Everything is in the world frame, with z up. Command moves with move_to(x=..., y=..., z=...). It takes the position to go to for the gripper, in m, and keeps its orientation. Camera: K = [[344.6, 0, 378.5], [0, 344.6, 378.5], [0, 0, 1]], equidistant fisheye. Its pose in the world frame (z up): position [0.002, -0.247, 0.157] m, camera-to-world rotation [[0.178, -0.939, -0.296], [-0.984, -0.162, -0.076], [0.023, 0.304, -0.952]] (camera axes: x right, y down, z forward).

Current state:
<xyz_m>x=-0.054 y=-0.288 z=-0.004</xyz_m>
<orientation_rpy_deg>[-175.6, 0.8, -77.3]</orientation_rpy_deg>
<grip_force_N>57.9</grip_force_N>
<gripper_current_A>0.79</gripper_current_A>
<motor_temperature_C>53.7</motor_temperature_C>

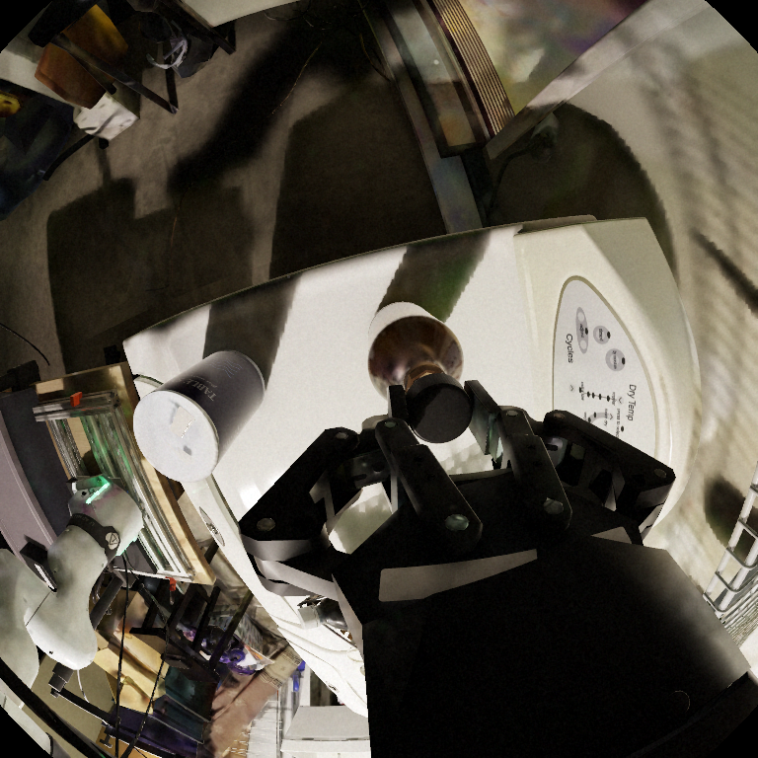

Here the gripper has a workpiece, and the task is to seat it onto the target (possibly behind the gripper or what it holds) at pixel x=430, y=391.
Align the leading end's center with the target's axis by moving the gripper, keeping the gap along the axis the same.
move_to(x=-0.056, y=-0.290, z=-0.004)

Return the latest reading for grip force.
57.9 N

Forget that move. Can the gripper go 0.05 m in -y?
move_to(x=-0.054, y=-0.338, z=-0.004)
